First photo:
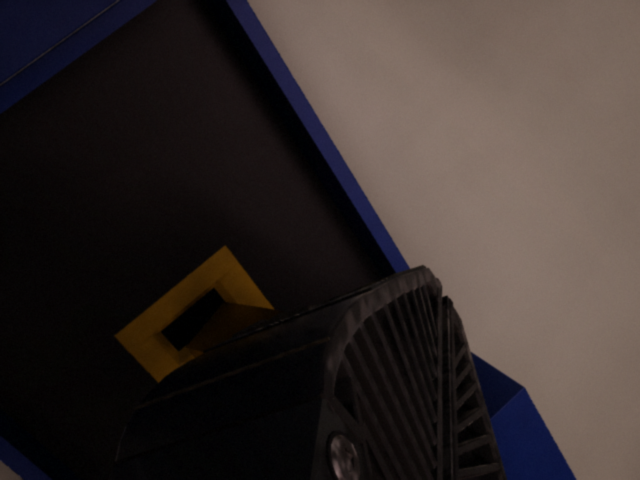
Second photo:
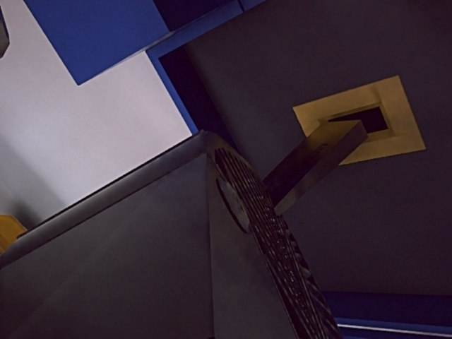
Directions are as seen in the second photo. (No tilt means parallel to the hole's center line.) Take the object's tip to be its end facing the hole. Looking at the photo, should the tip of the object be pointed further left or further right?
It should be pointed further left.
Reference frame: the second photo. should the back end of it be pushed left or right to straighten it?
right
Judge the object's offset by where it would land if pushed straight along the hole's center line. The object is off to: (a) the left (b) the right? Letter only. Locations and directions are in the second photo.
a
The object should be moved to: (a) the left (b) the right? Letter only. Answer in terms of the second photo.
b
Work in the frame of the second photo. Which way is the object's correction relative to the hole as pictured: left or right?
Right
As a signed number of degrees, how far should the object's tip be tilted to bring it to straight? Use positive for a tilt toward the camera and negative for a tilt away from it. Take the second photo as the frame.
-18°
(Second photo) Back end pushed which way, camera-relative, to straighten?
Toward the camera.
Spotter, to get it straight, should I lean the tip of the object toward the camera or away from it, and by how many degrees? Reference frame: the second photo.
Away from the camera, 18°
